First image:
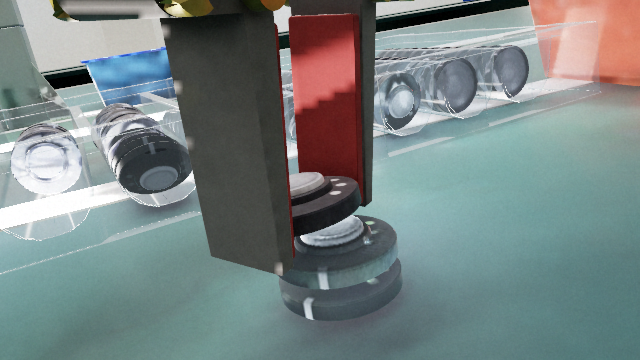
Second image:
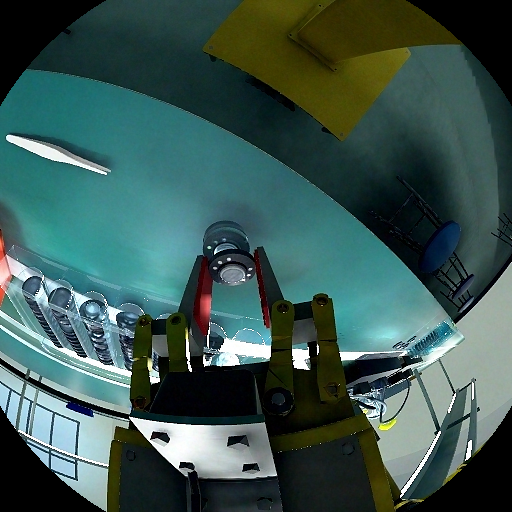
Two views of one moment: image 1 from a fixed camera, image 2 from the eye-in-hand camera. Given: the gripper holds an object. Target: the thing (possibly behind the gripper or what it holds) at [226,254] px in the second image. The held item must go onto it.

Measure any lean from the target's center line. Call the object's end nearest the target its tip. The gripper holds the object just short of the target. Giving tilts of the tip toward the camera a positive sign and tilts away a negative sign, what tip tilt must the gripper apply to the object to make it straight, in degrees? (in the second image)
-5°

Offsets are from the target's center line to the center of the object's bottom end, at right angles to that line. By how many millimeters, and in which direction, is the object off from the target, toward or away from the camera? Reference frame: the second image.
7.7 mm away from the camera

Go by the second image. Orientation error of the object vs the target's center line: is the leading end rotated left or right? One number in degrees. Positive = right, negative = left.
0
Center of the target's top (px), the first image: (330, 225)
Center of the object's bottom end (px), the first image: (299, 213)
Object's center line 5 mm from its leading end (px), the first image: (295, 197)
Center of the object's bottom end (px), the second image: (232, 265)
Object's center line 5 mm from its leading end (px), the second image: (232, 270)
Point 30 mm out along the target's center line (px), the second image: (227, 284)
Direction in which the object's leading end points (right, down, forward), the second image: [-0.13, -0.70, 0.70]
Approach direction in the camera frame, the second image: [-0.13, -0.63, 0.76]
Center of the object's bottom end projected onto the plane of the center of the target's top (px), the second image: (231, 262)
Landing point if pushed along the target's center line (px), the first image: (302, 226)

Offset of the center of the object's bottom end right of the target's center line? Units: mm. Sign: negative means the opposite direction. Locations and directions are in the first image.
-8.2
